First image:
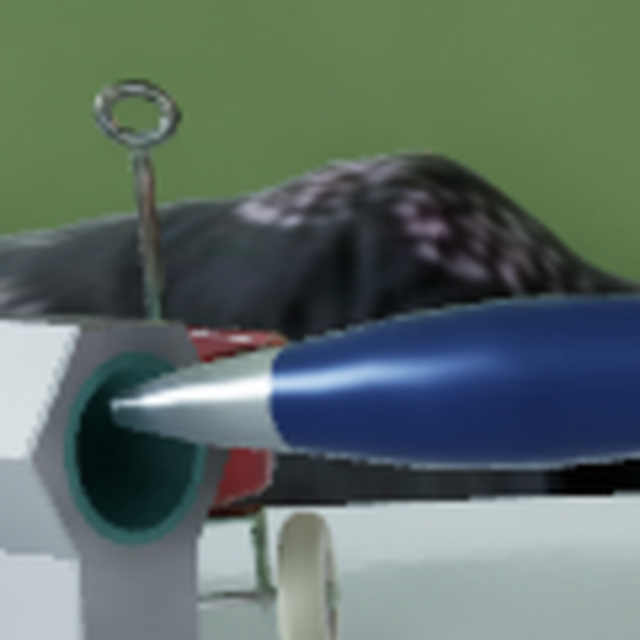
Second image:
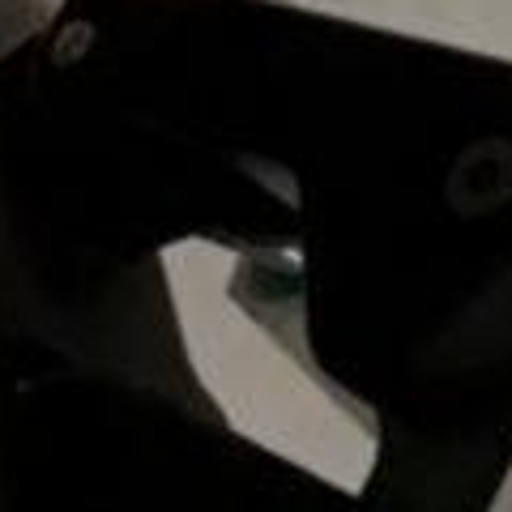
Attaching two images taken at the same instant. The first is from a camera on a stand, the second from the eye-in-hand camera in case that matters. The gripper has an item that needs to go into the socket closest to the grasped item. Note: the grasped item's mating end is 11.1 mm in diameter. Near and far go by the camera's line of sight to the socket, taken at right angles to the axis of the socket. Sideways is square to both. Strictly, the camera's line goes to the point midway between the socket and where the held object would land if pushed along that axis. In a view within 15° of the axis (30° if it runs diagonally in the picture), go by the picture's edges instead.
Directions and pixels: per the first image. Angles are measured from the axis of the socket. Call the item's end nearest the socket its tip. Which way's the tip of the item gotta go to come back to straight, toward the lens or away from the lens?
Away
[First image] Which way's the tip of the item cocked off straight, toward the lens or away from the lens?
Toward
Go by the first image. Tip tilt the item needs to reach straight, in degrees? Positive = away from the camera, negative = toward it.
+7°
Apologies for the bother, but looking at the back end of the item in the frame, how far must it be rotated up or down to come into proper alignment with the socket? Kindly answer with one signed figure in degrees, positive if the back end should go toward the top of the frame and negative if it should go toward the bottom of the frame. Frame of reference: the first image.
-7°
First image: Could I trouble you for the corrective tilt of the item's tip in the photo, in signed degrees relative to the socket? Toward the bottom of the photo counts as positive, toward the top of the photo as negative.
-7°
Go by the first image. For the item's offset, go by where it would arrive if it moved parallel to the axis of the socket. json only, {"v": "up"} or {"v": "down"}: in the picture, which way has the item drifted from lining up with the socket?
{"v": "up"}
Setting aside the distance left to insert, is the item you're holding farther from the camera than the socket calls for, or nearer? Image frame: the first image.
Nearer
